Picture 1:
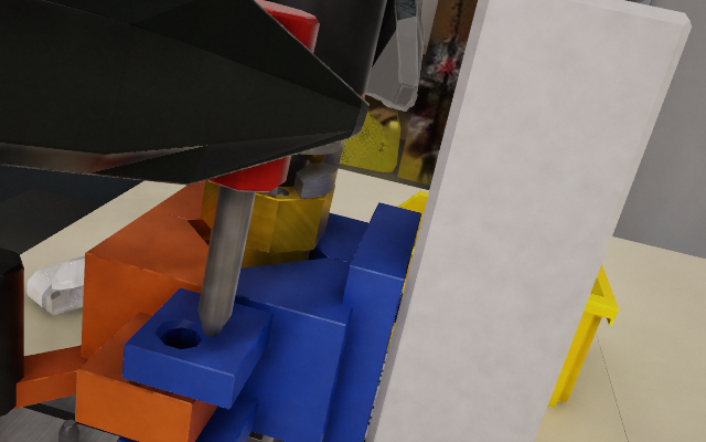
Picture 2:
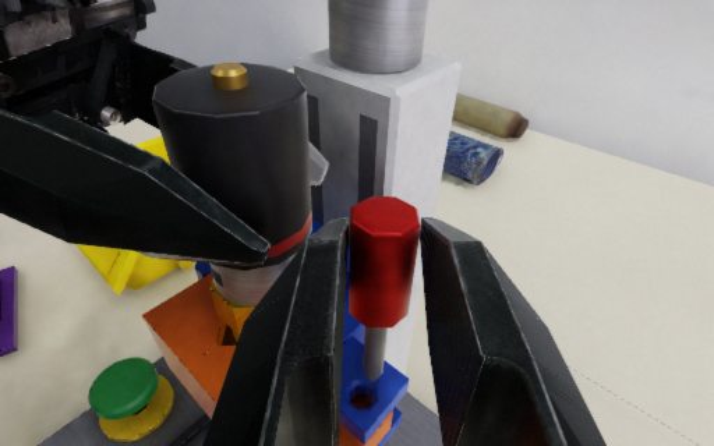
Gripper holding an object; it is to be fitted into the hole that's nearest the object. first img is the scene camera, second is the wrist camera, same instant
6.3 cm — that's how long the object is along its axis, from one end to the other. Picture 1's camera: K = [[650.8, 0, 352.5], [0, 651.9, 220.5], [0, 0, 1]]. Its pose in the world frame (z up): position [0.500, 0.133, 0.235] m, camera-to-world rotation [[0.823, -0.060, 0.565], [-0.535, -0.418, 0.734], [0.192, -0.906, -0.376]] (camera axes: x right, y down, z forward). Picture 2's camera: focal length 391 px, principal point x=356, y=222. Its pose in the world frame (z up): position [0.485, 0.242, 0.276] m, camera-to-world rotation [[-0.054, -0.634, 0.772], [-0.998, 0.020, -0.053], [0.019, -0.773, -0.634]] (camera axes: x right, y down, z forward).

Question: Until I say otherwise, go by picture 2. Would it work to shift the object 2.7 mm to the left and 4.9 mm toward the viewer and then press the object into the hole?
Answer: No. Tilt the object's upper end 3 deg toward the viewer, pivoting on its leading end. Then make that move, and guide it straight in.
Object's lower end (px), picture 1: x=210, y=334
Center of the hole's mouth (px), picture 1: x=181, y=333
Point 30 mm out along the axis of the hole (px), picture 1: x=197, y=192
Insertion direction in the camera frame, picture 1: [-0.19, 0.91, 0.38]
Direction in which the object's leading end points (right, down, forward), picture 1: [-0.24, 0.91, 0.35]
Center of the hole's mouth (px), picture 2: x=361, y=394
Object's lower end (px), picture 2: x=372, y=378
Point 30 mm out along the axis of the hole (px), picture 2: x=365, y=336
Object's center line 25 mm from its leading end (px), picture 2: x=376, y=326
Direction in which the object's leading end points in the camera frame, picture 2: [-0.02, 0.80, 0.59]
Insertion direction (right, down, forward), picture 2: [-0.02, 0.77, 0.63]
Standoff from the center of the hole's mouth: 1.2 mm
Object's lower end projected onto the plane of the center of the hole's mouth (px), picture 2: x=371, y=380
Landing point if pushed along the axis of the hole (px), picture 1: x=209, y=339
